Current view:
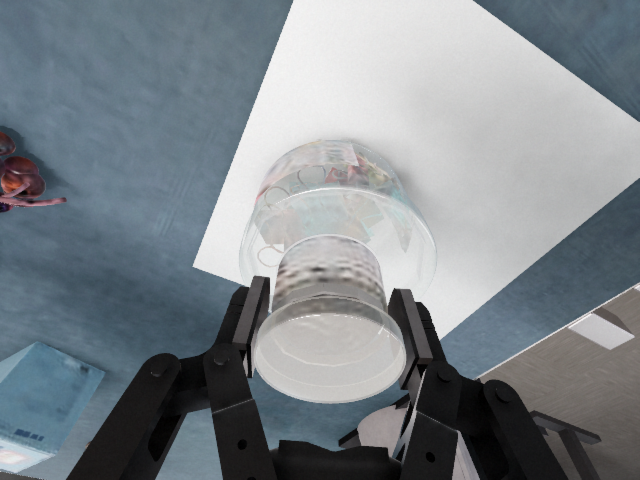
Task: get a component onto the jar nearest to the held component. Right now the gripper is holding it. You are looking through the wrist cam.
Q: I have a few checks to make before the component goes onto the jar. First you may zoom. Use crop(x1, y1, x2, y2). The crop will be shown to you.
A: crop(160, 180, 420, 440)
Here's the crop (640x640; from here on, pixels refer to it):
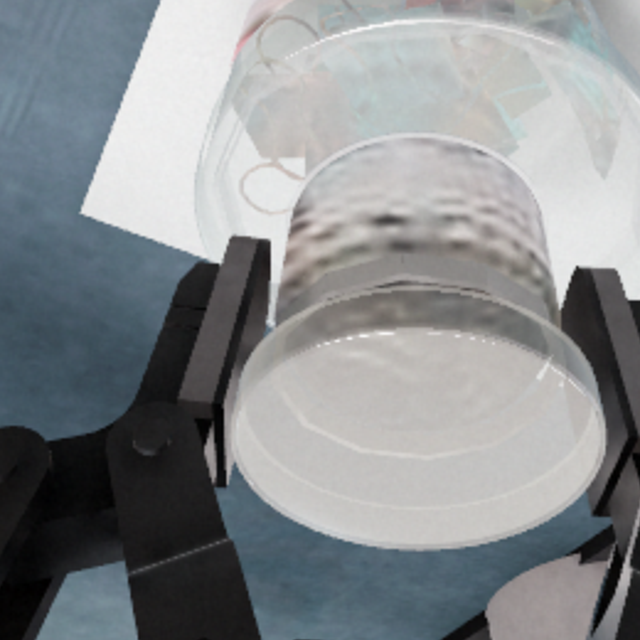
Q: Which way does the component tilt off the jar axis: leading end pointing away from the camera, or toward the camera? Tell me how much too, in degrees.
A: Away, 1°
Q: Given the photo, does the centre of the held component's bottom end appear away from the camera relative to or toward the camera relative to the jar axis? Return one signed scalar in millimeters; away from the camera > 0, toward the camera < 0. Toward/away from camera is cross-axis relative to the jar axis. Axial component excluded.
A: -4.3
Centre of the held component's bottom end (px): x=417, y=412
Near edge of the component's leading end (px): x=416, y=285
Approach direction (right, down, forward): [0.02, -0.61, 0.79]
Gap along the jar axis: 10.2 mm
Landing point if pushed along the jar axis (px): x=416, y=361
